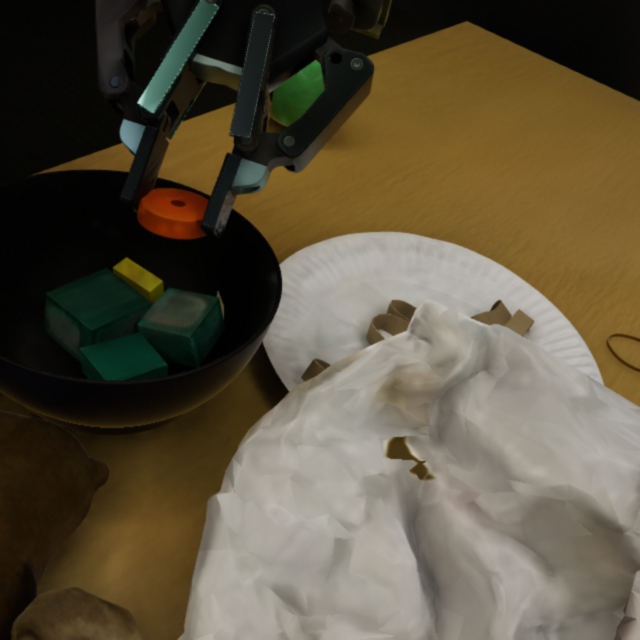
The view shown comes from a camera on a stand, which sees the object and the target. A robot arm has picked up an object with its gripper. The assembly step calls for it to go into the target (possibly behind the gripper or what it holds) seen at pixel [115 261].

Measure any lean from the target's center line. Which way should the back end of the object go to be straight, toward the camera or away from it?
Toward the camera, by 10°.
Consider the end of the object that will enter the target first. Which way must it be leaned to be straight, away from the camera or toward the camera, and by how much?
Away from the camera, 10°
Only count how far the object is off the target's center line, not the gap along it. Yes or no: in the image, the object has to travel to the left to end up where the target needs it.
Yes
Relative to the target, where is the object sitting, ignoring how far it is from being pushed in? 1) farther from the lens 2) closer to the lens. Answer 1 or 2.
2
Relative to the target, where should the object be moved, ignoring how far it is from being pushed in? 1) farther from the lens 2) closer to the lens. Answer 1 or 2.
1
